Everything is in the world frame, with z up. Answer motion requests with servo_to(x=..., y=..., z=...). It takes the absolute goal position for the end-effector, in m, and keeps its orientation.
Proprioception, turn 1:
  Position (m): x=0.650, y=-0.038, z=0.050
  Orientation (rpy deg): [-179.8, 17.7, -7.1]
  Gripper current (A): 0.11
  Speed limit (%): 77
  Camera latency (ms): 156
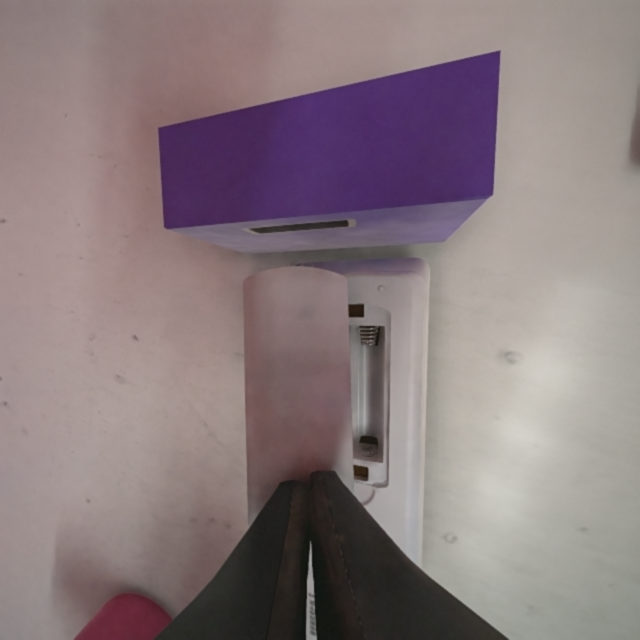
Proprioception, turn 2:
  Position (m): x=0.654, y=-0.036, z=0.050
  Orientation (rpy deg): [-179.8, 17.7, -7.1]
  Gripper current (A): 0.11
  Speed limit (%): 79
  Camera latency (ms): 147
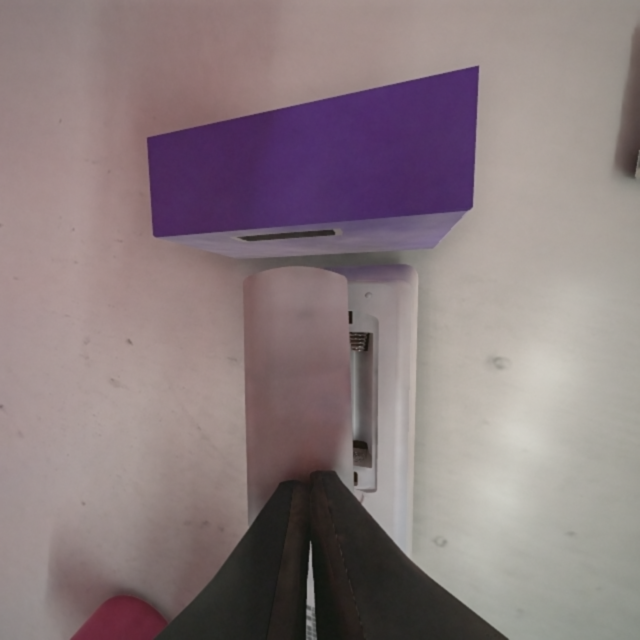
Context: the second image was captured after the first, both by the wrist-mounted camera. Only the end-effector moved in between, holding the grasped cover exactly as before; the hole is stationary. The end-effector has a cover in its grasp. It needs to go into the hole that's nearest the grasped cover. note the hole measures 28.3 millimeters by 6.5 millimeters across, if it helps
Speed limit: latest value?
79%
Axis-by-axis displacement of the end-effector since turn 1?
x=0.004, y=0.002, z=0.000
